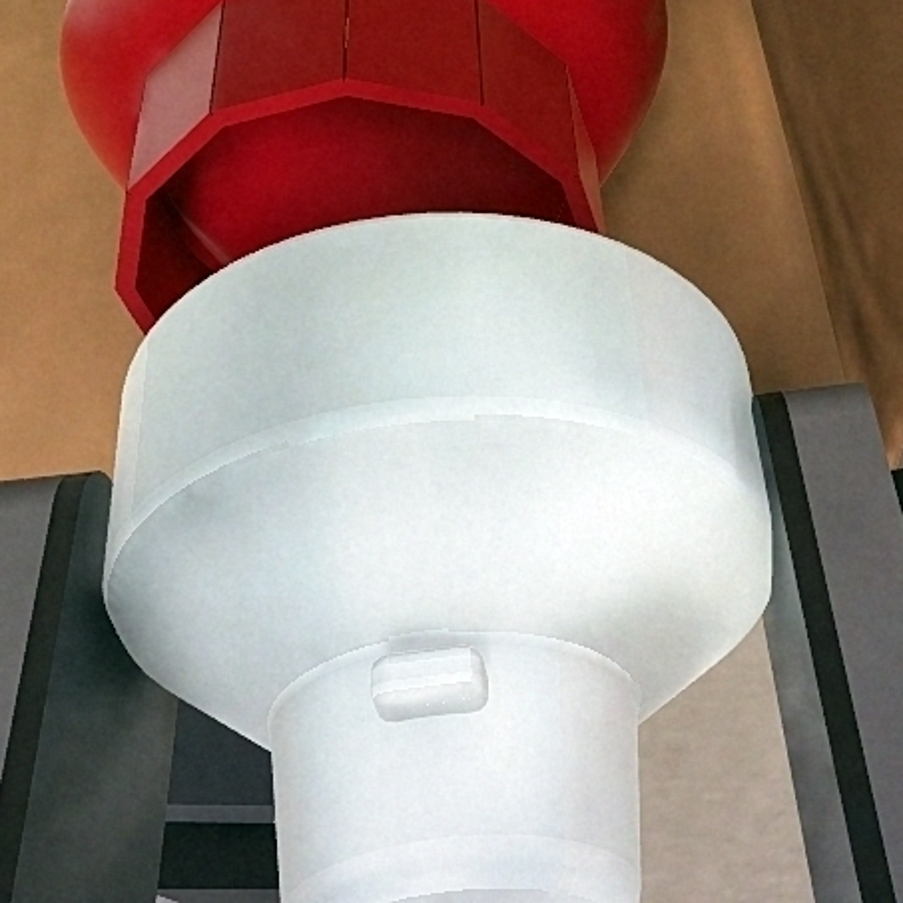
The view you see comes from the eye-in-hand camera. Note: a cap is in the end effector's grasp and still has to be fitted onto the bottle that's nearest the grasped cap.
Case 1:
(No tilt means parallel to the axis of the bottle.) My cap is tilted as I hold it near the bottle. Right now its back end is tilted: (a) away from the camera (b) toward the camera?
a
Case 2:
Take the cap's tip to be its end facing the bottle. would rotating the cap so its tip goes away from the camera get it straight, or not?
yes
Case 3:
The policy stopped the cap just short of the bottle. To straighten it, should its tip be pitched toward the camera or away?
Its tip should be pitched away from the camera.
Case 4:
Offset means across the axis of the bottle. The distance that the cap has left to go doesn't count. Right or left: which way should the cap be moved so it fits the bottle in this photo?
left
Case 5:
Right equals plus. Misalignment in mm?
5.3 mm
